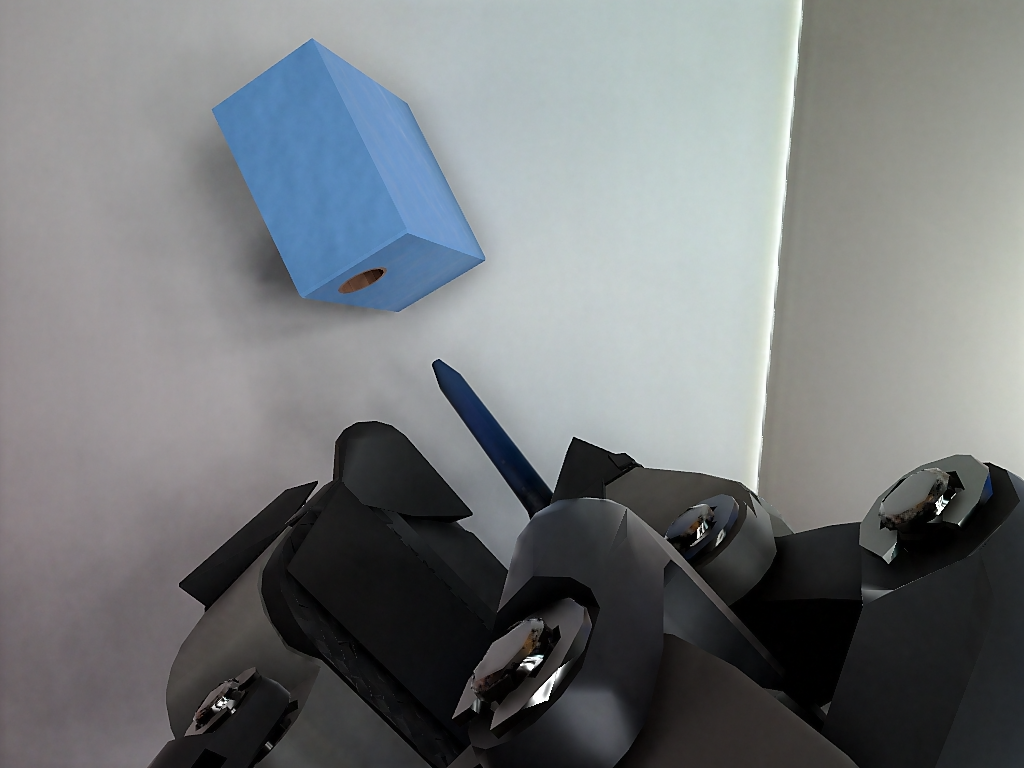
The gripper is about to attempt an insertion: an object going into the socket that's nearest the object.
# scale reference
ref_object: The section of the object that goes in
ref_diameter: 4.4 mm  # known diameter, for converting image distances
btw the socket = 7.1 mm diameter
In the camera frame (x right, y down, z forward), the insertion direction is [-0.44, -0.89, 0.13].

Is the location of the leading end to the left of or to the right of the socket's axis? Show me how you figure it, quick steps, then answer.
Leading end at (435, 362), socket at (362, 280)
Gap along the axis ≈ 16.7 mm
Pushed straight in, it lands at (389, 267)
Its miss has a component of 29.5 px to the right
Scale that way ≈ 6.45 px/mm
Offset = 29.5 / 6.45 = 4.6 mm
Answer: right
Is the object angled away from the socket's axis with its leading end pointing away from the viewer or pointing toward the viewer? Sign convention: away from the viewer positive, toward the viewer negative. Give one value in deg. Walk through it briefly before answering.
If it were straight, the object would be seen about 80° from end-on
It's seen about 70° from end-on
Its back end leans 80 - 70 = 10° toward the viewer, so its leading end points away from the viewer
Answer: 10
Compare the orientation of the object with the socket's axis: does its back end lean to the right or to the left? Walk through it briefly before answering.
Leading end at (435, 362)
20 mm back along its center line: (512, 464)
If it were straight, that would be at (493, 479)
The difference has a component of 22.8 px to the right
At about 6.72 px/mm, that's 22.8 / 6.72 = 3.4 mm
Its back end leans asin(3.4 / 20) = 10° that way, so its leading end points to the left
Answer: right
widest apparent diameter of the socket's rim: 45 px
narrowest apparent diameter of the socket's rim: 13 px
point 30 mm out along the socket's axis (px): (446, 453)
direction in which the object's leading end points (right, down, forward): [-0.59, -0.76, 0.29]
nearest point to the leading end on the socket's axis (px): (408, 375)
